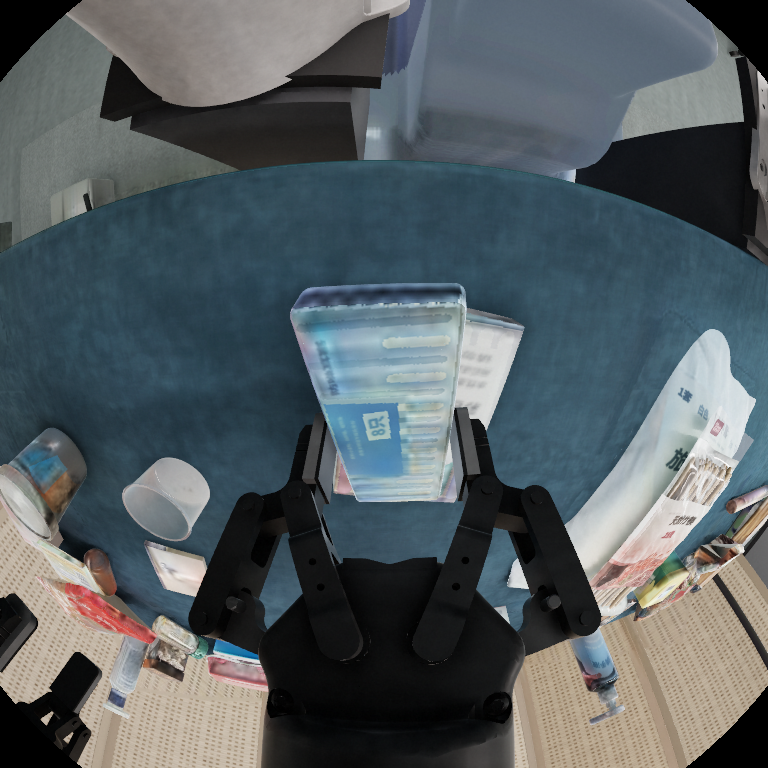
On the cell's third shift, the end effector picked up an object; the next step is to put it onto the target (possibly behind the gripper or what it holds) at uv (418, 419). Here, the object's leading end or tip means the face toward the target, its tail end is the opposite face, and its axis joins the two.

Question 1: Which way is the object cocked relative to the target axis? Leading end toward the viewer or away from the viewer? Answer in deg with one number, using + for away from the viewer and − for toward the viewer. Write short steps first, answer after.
If it were straight, the object would be seen about 32° from end-on
It's seen about 54° from end-on
Its tail end leans 54 - 32 = 22° away from the viewer, so its leading end points toward the viewer
Final answer: -22
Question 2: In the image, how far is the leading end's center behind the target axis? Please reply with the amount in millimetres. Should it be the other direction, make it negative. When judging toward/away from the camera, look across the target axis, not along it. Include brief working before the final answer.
Leading end at (393, 417), target at (418, 419)
Gap along the axis ≈ 31.7 mm
Pushed straight on, it lands at (389, 387)
Its miss has a component of 37.3 px toward the viewer
Scale that way ≈ 1.5 px/mm
Offset = 37.3 / 1.5 = 24.9 mm
Final answer: -24.9
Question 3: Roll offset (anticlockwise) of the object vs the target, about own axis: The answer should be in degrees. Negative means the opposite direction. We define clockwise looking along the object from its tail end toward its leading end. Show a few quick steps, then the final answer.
Across its leading end, its midline runs from (337, 419) to (450, 414)
Matched to the target, that would run from (336, 410) to (446, 423)
So it's rolled about 15° anticlockwise
Final answer: 15
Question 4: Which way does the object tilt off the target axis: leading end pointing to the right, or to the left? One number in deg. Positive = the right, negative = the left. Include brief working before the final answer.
Leading end at (393, 417)
10 mm back along its center line: (393, 434)
If it were straight, that would be at (395, 428)
The difference has a component of 2.7 px to the left
At about 2.19 px/mm, that's 2.7 / 2.19 = 1.2 mm
Its tail end leans asin(1.2 / 10) = 7° that way, so its leading end points to the right
Final answer: 7
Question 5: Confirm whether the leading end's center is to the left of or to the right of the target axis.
Left
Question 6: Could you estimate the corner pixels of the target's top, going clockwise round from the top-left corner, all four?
(358, 290), (525, 325), (457, 505), (327, 493)
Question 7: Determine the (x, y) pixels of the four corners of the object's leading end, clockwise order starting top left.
(300, 286), (465, 276), (440, 481), (358, 484)
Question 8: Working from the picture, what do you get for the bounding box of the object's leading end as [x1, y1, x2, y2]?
[300, 276, 465, 484]
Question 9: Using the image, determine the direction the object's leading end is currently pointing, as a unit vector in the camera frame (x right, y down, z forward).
[0.00, -0.74, 0.67]
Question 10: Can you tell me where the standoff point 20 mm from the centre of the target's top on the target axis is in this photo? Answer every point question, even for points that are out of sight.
(423, 439)
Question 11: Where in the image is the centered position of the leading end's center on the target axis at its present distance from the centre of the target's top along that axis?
(426, 451)
